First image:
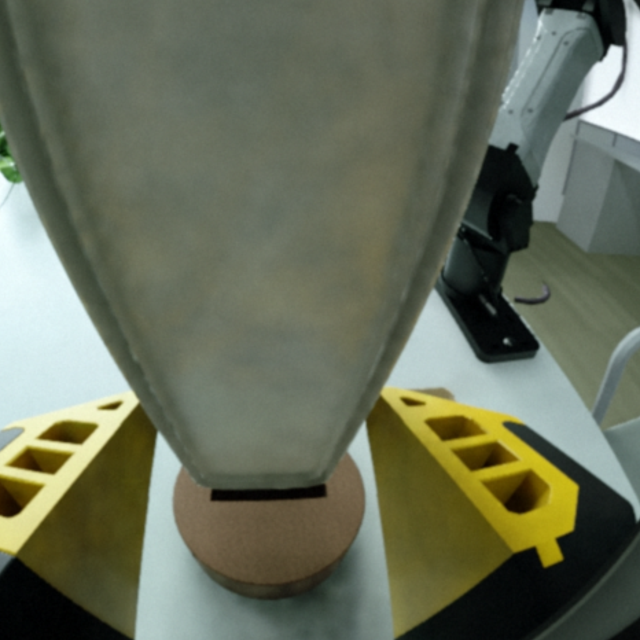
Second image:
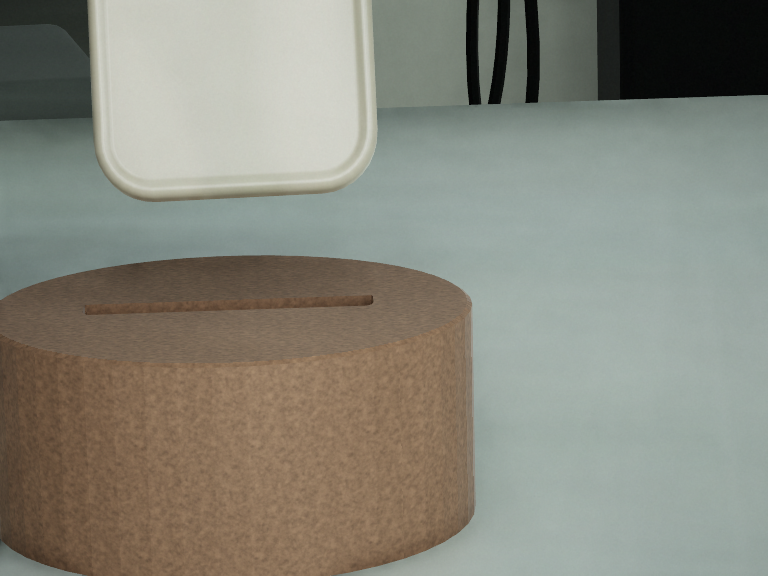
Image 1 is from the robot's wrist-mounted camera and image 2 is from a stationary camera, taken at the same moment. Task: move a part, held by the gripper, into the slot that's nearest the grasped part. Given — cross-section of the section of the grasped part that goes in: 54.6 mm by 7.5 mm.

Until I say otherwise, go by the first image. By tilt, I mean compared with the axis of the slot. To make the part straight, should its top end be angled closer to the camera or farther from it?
It should be angled farther from the camera.
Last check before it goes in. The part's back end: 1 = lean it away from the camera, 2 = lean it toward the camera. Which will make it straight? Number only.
1
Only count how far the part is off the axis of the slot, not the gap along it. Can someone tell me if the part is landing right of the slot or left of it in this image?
It's landing left of it.
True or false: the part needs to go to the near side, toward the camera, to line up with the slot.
False
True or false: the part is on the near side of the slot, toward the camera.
True
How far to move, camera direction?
3.9 mm away from the camera.
